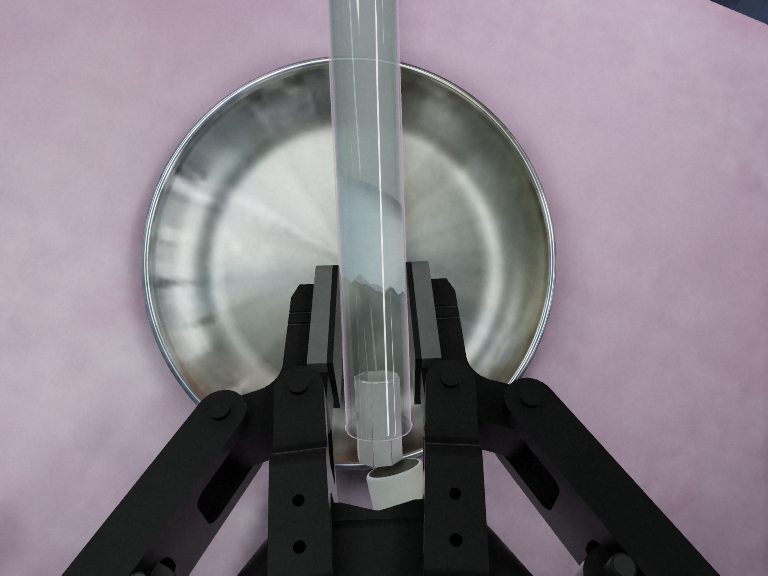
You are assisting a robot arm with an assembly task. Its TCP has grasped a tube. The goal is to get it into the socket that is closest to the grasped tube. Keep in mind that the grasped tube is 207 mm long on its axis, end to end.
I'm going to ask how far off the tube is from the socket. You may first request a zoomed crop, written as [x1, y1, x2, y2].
[250, 330, 480, 560]
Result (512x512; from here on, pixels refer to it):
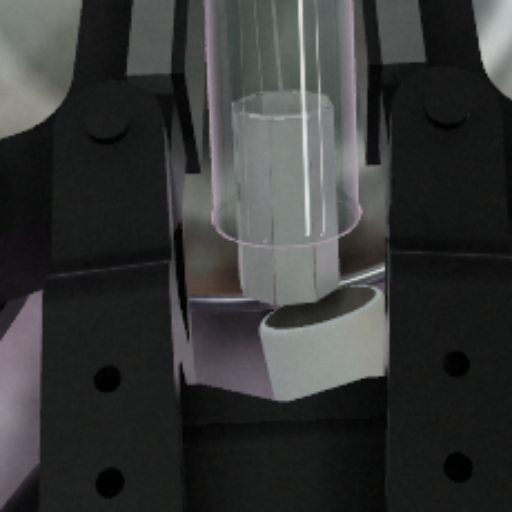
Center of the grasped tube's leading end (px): x=289, y=283
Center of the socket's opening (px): x=320, y=307
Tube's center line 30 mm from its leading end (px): x=281, y=76
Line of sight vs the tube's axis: 66°
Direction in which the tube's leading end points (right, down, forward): [0.04, 0.99, 0.14]
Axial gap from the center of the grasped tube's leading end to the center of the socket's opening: 0.38 cm
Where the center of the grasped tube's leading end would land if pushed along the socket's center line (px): x=296, y=309
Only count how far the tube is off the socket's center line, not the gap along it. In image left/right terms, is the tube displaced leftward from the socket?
Yes
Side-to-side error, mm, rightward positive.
-3.4 mm
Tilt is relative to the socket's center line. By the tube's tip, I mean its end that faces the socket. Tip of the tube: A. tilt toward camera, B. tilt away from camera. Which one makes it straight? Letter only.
A
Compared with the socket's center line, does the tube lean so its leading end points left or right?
Left
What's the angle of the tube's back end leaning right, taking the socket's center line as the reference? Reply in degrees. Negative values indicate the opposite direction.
12
